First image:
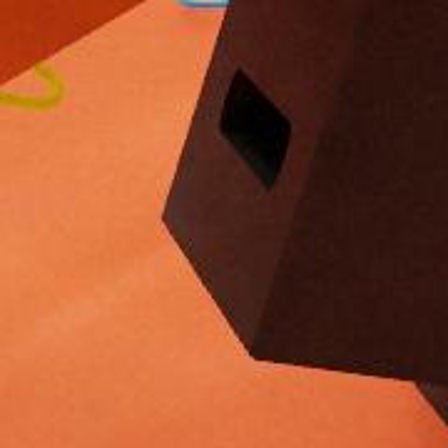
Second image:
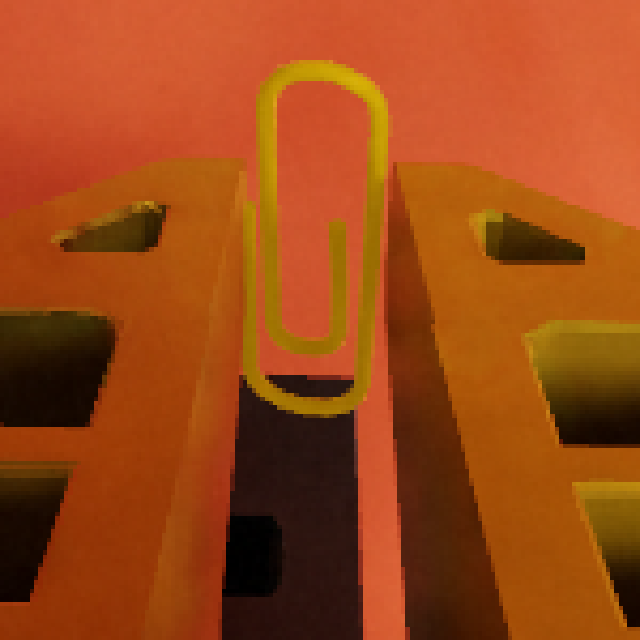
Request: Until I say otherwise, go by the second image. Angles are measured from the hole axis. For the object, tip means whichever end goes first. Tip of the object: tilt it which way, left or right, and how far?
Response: 3° to the left
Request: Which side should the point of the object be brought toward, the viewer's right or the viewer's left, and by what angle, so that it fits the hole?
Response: The viewer's left, 3°
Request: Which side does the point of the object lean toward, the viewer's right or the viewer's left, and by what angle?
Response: The viewer's right, 3°
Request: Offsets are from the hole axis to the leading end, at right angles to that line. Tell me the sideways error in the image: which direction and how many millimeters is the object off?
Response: Right, 8 mm
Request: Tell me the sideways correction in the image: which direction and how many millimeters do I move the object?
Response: Left, 8 mm
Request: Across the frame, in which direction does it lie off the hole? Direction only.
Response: right
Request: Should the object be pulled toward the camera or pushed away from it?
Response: pulled
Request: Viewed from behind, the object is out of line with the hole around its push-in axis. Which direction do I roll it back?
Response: Counterclockwise
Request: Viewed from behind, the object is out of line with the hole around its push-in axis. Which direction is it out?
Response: Clockwise
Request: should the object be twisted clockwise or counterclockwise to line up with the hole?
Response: counterclockwise
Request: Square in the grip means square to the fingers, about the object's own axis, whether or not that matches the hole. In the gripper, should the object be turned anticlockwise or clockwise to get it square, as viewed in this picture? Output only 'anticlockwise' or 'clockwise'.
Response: anticlockwise
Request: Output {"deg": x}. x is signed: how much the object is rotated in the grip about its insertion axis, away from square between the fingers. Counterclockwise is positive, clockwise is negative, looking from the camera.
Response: {"deg": -10}
